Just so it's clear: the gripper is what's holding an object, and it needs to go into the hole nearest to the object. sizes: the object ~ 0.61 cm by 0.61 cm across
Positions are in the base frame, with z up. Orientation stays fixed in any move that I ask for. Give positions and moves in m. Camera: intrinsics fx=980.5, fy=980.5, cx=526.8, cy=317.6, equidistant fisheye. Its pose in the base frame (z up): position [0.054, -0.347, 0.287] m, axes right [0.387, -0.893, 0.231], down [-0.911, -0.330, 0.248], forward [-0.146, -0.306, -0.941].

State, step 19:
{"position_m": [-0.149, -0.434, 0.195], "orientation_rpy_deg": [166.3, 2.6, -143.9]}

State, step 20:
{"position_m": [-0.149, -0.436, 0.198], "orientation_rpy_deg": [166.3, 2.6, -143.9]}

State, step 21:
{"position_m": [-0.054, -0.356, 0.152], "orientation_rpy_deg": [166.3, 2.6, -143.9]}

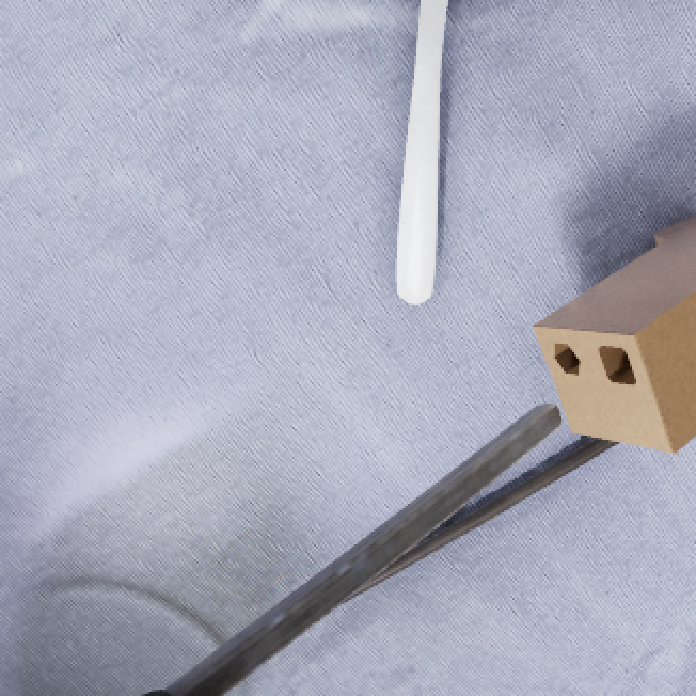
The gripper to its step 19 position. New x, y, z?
[-0.149, -0.434, 0.195]
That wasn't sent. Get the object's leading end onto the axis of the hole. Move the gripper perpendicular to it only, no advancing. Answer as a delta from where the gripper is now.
[-0.004, 0.000, -0.005]
